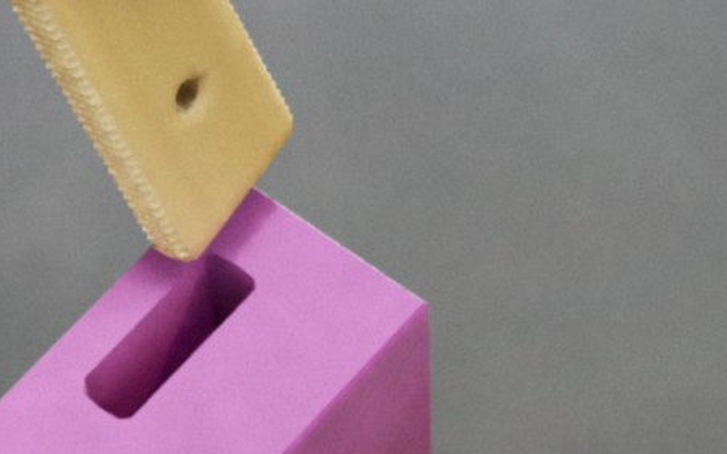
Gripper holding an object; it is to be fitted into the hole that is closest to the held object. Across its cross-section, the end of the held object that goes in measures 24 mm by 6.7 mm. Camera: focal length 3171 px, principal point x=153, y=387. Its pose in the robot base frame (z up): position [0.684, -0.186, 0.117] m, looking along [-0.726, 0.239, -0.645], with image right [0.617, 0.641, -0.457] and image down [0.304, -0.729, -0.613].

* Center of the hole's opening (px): x=168, y=335
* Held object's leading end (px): x=230, y=193
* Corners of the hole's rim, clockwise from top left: x=211, y=247, x=262, y=282, x=124, y=425, x=73, y=388
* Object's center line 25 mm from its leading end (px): x=158, y=66
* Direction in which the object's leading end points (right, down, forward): [0.35, 0.53, 0.77]
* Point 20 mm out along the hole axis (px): x=154, y=245
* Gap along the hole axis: 0.0056 m
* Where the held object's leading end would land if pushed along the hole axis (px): x=233, y=218

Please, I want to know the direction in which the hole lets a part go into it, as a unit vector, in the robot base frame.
[-0.42, -0.10, -0.90]

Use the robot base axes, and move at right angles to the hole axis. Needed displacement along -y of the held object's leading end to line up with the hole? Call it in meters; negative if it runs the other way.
+0.0175

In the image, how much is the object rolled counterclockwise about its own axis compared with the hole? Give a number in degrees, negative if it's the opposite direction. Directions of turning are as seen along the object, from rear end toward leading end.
+5.3

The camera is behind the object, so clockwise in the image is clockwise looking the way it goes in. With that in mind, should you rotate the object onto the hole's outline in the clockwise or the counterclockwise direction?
Rotate it in the clockwise direction.

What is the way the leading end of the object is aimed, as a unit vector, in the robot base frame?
[-0.18, 0.02, -0.98]

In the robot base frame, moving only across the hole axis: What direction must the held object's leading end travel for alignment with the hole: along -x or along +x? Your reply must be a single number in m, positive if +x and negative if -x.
+0.0049

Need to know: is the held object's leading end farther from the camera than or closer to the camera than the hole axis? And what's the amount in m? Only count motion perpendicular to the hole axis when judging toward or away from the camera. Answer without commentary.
Farther, 0.0154 m

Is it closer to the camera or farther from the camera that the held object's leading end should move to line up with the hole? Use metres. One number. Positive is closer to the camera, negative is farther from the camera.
+0.0154

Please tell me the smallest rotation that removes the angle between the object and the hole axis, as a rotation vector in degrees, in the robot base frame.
[-7, 15, 2]

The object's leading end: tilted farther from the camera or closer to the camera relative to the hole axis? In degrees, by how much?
Closer, 6.3°

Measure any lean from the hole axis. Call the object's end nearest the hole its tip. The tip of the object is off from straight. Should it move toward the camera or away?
away

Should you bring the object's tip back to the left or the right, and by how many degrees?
The left, 15.2°

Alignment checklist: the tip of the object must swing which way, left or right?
left

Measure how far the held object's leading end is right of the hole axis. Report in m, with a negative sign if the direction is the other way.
+0.0097

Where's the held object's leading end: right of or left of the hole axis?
Right
